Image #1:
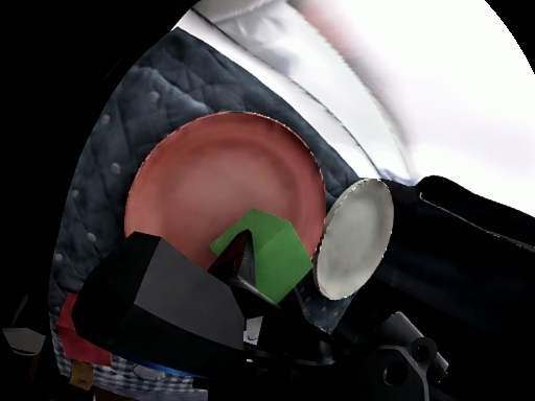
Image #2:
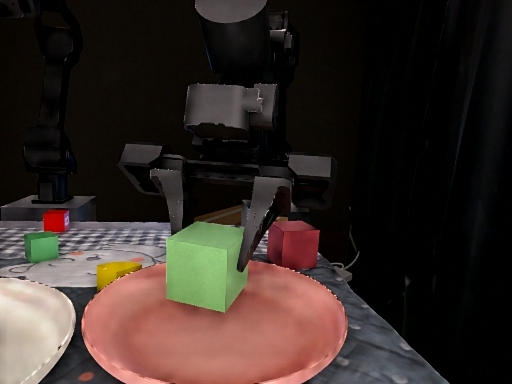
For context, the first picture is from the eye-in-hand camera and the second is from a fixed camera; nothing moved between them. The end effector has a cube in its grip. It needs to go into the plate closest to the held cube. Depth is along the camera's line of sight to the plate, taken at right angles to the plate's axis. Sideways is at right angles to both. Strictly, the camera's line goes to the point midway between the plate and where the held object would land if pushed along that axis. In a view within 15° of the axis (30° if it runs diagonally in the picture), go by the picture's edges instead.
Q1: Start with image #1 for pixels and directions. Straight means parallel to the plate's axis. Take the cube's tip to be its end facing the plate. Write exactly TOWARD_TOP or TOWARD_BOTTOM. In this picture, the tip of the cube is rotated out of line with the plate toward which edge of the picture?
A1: TOWARD_BOTTOM

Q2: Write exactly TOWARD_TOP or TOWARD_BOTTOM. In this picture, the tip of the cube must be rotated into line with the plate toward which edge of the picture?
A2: TOWARD_TOP

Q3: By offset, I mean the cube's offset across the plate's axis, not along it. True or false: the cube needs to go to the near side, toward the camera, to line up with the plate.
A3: True

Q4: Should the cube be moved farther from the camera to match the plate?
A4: No

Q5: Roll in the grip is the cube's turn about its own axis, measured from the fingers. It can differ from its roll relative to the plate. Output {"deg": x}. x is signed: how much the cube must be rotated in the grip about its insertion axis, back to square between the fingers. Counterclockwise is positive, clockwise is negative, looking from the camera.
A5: {"deg": 9}
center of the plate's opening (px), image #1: (244, 230)
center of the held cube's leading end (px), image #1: (246, 246)
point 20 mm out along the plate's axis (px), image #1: (254, 238)
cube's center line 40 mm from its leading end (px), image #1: (272, 264)
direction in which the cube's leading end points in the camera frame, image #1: [-0.54, -0.16, 0.83]
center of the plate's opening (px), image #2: (220, 299)
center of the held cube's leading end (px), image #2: (208, 290)
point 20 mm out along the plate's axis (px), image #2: (221, 276)
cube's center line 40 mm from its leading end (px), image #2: (210, 245)
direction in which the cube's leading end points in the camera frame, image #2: [-0.05, 0.97, 0.22]
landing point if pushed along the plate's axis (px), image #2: (208, 293)
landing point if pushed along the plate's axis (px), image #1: (245, 245)
